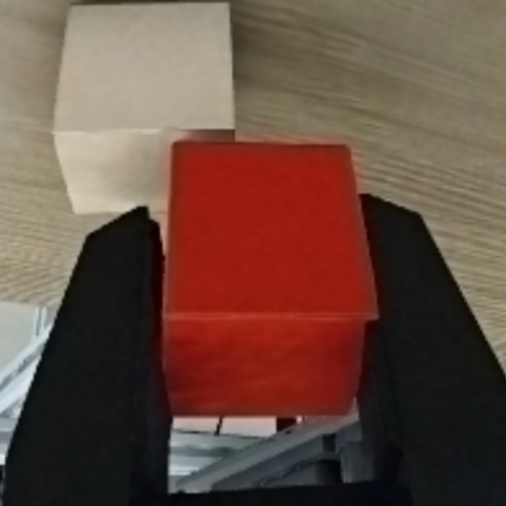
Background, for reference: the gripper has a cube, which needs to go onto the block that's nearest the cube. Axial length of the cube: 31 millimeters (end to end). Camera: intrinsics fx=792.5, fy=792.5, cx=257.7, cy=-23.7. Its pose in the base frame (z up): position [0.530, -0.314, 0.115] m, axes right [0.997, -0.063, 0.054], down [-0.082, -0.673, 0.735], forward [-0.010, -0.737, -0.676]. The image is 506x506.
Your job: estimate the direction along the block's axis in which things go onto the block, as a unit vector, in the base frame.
[0.00, 0.00, -1.00]
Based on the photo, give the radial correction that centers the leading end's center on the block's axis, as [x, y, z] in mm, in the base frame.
[-18.3, 0.7, 0.0]
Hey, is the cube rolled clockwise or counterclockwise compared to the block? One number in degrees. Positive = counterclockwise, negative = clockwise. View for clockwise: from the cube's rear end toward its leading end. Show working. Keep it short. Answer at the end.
Across its leading end, its midline runs from [168, 194] to [338, 198]
Matched to the block, that would run from [168, 198] to [339, 194]
So it's rolled about 4° clockwise
Answer: -4
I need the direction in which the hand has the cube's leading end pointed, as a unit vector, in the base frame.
[0.00, -0.19, -0.98]
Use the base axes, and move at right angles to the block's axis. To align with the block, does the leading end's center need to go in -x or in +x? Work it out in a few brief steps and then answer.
Move right ≈ -18.3 mm, along [0.99, -0.11, 0.00]
Move away from the camera ≈ 1.3 mm, along [-0.11, -0.99, 0.00]
x: -18.3 × 0.99 + 1.3 × -0.11 = -18.3 mm
Answer: -x
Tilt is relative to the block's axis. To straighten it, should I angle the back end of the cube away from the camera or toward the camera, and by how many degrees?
Away from the camera, 11 degrees
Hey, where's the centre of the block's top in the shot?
[149, 175]
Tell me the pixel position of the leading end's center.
[254, 196]
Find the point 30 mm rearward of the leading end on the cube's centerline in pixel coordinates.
[262, 368]
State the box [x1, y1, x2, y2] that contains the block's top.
[49, 129, 236, 214]
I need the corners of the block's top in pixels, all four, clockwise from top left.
[49, 134], [236, 129], [234, 209], [73, 214]
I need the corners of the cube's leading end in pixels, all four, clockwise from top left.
[170, 137], [351, 142], [326, 247], [166, 244]
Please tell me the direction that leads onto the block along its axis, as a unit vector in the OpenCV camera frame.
[-0.05, -0.73, 0.68]
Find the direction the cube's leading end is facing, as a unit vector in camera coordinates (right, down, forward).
[-0.04, -0.60, 0.80]
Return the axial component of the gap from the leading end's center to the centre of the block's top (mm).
5.3 mm
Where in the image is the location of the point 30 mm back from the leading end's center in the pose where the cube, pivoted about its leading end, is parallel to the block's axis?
[264, 383]
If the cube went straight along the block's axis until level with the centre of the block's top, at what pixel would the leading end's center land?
[252, 168]
